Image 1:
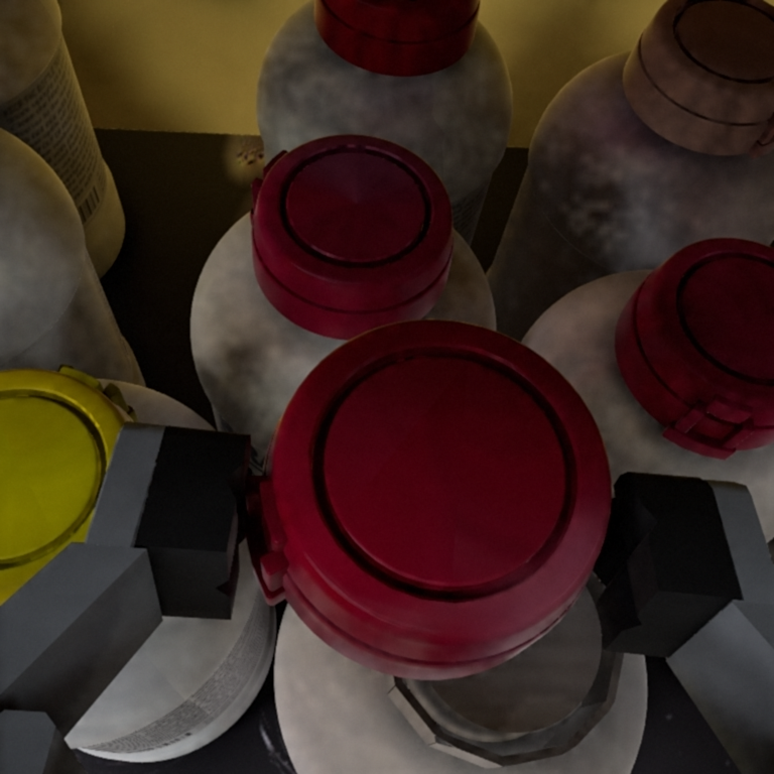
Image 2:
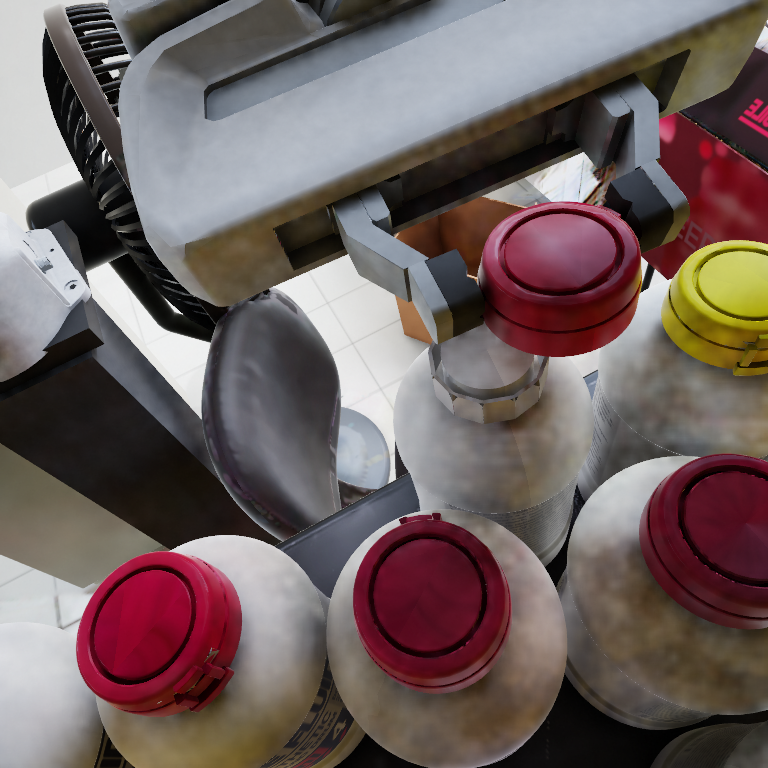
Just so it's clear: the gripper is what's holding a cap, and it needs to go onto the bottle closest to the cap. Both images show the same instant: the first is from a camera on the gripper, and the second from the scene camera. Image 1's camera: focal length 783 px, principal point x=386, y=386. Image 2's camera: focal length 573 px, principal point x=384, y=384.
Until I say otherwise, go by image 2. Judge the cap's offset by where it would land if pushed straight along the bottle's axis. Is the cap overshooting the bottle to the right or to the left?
right

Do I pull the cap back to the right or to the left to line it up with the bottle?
left

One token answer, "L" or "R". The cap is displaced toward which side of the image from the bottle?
R
